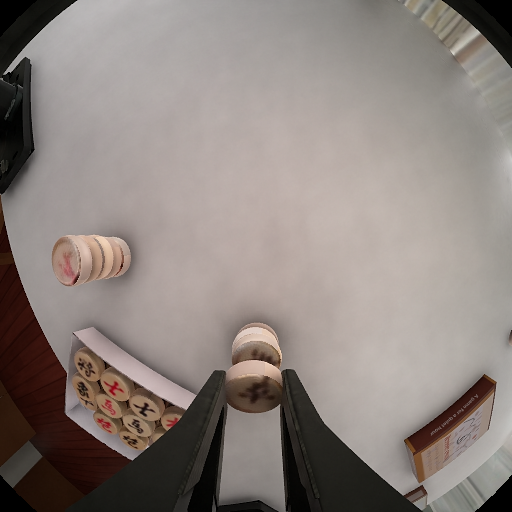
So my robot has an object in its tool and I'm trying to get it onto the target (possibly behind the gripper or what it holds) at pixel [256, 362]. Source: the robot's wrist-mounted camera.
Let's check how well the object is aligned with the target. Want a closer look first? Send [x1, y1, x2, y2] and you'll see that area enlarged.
[200, 290, 320, 410]
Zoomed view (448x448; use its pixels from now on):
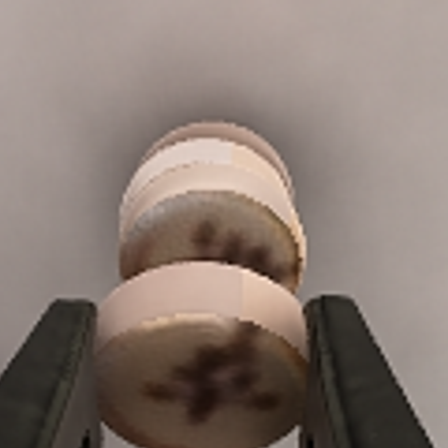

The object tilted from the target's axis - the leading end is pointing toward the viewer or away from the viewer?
Toward

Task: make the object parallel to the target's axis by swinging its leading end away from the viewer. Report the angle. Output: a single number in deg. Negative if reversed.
8

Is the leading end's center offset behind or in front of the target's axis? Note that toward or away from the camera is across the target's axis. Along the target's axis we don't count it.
In front

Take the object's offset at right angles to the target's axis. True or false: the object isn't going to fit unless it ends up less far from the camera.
False
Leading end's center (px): [201, 338]
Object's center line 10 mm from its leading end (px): [199, 397]
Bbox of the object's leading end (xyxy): [91, 255, 311, 407]
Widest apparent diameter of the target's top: 185 px
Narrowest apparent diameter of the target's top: 153 px
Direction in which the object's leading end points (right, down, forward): [0.01, -0.23, 0.97]
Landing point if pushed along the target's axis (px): [205, 261]
